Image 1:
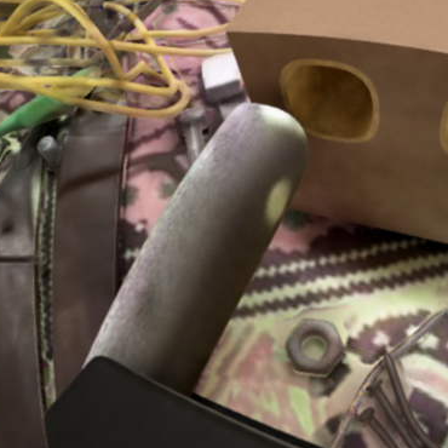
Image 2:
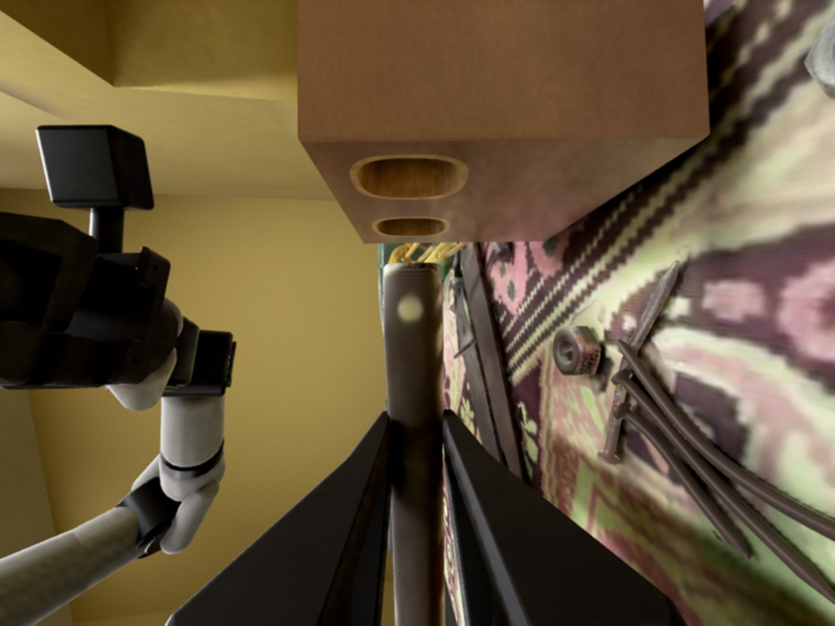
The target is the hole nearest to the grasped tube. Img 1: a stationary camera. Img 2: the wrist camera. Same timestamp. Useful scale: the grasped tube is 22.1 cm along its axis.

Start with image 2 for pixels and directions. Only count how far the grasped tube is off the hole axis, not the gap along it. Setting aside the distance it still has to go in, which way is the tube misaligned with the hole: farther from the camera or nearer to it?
Farther
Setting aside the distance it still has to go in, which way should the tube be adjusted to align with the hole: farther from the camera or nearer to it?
Nearer
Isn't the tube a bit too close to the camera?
No
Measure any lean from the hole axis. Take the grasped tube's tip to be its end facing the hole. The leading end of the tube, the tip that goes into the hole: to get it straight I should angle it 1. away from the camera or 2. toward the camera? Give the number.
1
